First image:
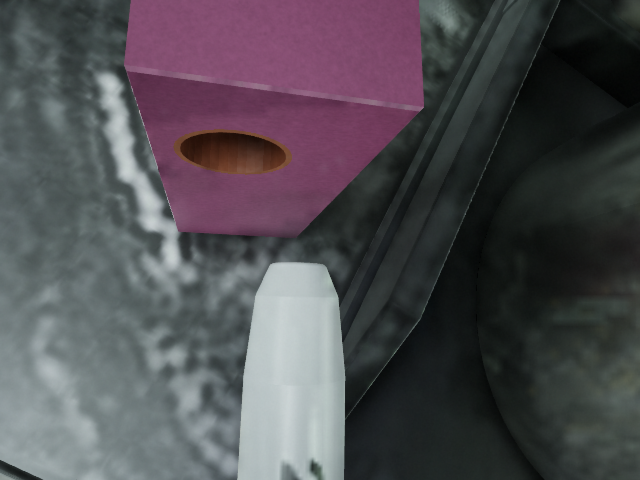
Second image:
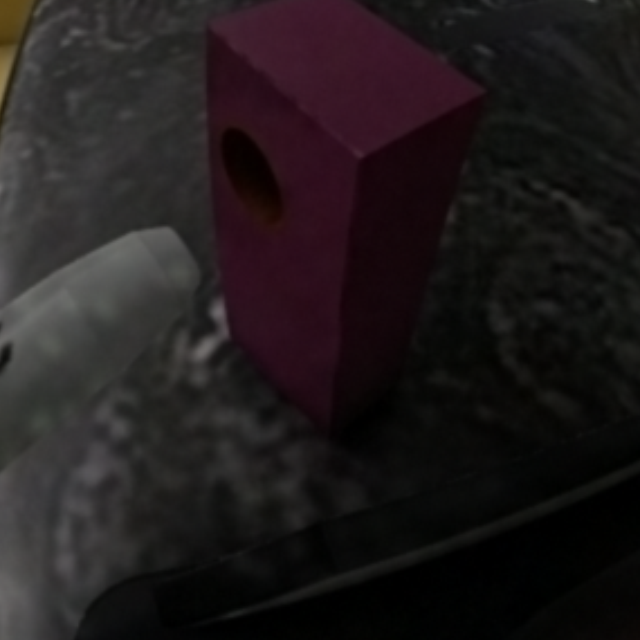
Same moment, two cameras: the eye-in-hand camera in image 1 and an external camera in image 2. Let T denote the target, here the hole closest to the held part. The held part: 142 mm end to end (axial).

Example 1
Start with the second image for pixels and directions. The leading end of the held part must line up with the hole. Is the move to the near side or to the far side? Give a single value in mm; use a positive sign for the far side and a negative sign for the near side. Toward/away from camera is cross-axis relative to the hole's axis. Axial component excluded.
12.7
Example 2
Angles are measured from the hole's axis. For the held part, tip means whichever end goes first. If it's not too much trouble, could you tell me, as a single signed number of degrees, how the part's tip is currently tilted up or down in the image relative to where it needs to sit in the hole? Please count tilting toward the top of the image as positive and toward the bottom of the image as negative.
+4°
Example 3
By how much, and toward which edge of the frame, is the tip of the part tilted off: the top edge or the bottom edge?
4° toward the top edge
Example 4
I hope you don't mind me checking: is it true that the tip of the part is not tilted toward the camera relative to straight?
No
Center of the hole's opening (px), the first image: [234, 154]
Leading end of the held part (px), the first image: [297, 263]
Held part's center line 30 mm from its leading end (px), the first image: [294, 427]
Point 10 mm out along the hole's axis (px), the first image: [232, 200]
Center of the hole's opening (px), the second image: [249, 177]
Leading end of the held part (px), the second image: [184, 252]
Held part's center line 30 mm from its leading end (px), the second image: [43, 358]
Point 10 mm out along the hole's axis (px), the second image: [209, 199]
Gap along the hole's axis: 23.3 mm
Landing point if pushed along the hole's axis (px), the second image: [288, 191]
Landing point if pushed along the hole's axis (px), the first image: [299, 149]
